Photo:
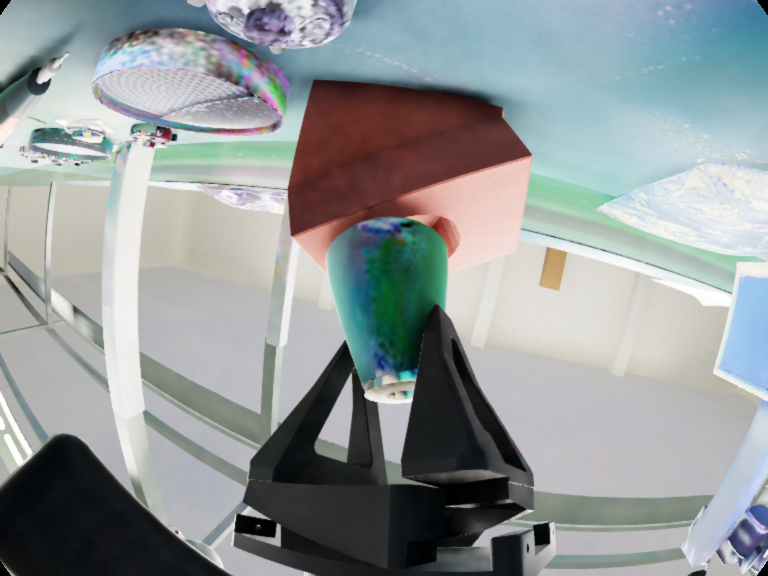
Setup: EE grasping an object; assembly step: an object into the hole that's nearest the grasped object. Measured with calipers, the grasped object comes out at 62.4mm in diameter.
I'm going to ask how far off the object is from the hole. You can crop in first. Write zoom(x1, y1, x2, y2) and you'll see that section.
zoom(210, 150, 530, 470)
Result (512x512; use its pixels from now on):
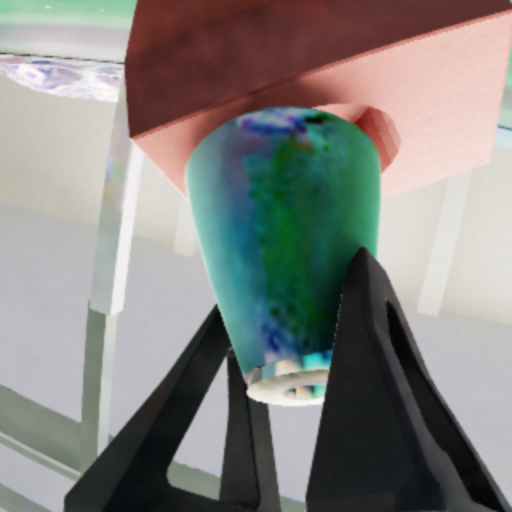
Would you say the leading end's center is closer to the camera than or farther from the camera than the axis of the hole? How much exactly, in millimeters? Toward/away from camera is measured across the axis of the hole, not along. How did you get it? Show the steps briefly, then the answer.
Leading end at [282, 170], hole at [316, 163]
Gap along the axis ≈ 8.3 mm
Pushed straight in, it lands at [276, 149]
Its miss has a component of 24.7 px closer to the camera
Scale that way ≈ 1.58 px/mm
Offset = 24.7 / 1.58 = 15.6 mm
Answer: closer, 15.6 mm
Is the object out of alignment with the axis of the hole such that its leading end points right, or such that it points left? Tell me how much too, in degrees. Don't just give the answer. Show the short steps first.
Leading end at [282, 170]
50 mm back along its center line: [295, 312]
If it were straight, that would be at [323, 316]
The difference has a component of 24.0 px left
At about 3.62 px/mm, that's 24.0 / 3.62 = 6.6 mm
Its back end leans asin(6.6 / 50) = 8° that way, so its leading end points right
Answer: right, 8°
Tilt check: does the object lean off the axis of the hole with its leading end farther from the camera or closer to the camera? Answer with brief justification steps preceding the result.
If it were straight, the object would be seen about 58° from end-on
It's seen about 50° from end-on
Its back end leans 58 - 50 = 8° closer to the camera, so its leading end points farther from the camera
Answer: farther
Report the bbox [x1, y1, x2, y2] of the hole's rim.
[227, 104, 401, 210]
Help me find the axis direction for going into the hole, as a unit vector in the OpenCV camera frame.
[-0.23, -0.86, 0.45]
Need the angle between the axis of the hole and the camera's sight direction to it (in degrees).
58°
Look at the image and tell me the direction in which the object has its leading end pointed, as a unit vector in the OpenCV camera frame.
[-0.07, -0.82, 0.57]
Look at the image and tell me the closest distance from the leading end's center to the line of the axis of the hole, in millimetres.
19.5 mm
